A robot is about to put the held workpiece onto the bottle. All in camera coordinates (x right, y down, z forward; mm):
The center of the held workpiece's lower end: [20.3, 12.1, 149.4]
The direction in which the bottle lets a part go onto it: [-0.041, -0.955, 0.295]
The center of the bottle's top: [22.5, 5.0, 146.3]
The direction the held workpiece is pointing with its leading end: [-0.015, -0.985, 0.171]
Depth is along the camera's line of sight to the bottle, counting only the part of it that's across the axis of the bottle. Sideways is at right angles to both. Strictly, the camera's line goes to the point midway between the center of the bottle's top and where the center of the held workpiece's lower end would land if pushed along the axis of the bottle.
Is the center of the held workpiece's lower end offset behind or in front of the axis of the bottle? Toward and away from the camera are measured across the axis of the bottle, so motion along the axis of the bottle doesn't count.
Behind

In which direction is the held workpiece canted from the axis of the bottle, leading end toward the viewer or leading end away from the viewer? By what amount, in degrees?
7° toward

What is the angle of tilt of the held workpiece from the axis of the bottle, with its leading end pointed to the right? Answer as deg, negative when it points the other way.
3

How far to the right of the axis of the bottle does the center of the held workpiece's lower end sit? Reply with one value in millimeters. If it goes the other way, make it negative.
-3.1
